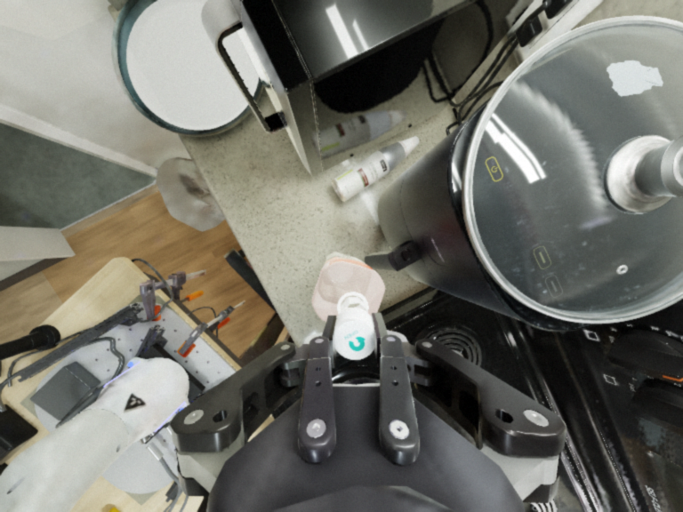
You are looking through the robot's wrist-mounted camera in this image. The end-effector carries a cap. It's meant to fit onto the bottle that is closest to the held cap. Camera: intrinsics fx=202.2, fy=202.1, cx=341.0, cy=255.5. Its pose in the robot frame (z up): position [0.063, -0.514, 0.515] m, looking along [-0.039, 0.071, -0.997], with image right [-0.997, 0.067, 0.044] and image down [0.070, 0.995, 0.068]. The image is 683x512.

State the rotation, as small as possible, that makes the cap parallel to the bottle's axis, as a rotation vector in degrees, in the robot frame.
[-2, -5, 0]
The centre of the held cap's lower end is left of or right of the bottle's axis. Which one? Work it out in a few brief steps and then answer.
Leading end at (354, 326), bottle at (355, 314)
Gap along the axis ≈ 29.0 mm
Pushed straight on, it lands at (351, 313)
Its miss has a component of 4.0 px left
Scale that way ≈ 1.07 px/mm
Offset = 4.0 / 1.07 = 3.7 mm
=> left
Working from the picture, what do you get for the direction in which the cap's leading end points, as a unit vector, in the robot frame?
[-0.09, 0.04, -1.00]
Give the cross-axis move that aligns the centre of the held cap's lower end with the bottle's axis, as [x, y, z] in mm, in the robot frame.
[-4.0, 0.9, 0.0]
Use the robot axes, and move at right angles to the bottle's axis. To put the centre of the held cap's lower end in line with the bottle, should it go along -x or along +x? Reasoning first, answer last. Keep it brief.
Move right ≈ 3.8 mm, along [-0.98, -0.21, 0.00]
Move farther from the camera ≈ 1.7 mm, along [-0.21, 0.98, 0.00]
x: 3.8 × -0.98 + 1.7 × -0.21 = -4.1 mm
=> -x
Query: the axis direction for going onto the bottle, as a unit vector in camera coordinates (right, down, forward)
[-0.04, -0.07, 1.00]
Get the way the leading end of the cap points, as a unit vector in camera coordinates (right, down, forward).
[0.05, -0.04, 1.00]
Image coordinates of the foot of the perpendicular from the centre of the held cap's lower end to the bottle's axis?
(359, 327)
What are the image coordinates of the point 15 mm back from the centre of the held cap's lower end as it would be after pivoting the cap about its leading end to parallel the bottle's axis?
(356, 335)
